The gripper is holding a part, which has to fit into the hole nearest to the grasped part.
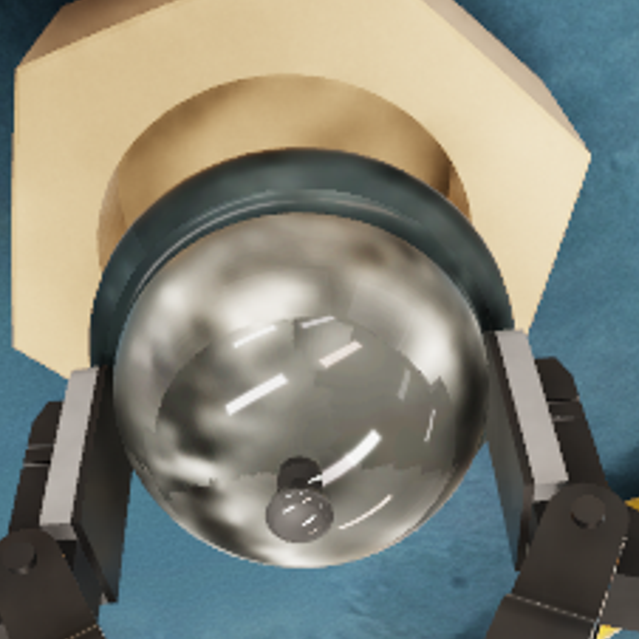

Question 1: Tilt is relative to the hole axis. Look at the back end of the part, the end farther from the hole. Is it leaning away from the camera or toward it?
Toward it
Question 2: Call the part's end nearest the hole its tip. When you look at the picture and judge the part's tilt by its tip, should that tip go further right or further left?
The tip should go further left.
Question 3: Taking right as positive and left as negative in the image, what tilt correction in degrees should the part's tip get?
-1.6°
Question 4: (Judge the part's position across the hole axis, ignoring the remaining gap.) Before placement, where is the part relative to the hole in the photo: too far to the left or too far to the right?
It's too far to the right.
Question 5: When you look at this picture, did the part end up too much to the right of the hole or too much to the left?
right
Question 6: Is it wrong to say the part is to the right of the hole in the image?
No
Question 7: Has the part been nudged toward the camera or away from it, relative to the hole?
Away from it
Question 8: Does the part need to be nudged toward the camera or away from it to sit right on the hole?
Toward it
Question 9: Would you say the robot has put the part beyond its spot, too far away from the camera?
Yes
